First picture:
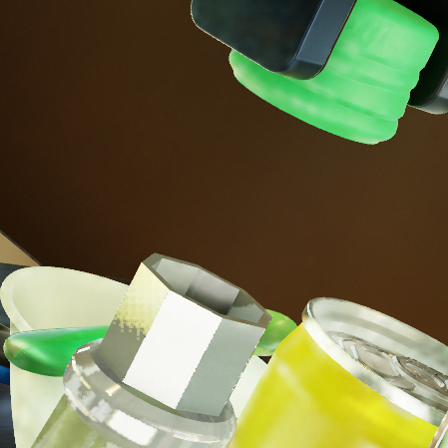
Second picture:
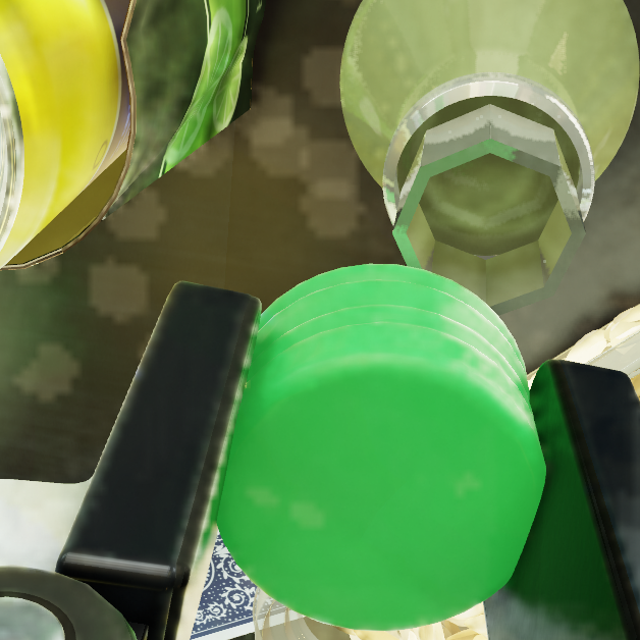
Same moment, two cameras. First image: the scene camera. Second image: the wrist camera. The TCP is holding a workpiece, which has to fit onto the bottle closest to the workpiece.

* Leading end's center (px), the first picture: (307, 107)
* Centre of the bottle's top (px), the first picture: (209, 290)
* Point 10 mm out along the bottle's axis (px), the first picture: (241, 228)
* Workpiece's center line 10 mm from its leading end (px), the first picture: (336, 43)
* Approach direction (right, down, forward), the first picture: [-0.48, 0.85, 0.21]
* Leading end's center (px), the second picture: (378, 390)
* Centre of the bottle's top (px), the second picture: (487, 233)
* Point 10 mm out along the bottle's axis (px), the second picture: (488, 268)
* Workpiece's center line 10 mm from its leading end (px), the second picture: (378, 451)
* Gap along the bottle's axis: 28.1 mm
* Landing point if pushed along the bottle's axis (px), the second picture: (399, 270)
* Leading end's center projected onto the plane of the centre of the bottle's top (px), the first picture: (219, 275)
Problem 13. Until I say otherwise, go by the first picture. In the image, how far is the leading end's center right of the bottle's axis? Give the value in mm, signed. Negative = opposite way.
0.3
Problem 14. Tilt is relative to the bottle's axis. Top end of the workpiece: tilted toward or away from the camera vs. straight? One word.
toward
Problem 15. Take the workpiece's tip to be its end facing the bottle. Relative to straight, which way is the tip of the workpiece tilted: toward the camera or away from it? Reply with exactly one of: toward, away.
away
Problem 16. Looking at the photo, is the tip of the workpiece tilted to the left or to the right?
To the right.
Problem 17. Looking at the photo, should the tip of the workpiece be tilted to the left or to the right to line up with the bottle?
To the left.
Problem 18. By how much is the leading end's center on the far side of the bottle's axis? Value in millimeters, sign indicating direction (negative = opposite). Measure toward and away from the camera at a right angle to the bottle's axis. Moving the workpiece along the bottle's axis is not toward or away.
10.5
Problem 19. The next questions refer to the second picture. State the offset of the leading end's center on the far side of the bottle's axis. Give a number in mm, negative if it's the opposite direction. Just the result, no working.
5.1
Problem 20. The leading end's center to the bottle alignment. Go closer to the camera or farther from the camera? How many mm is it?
5.1 mm closer
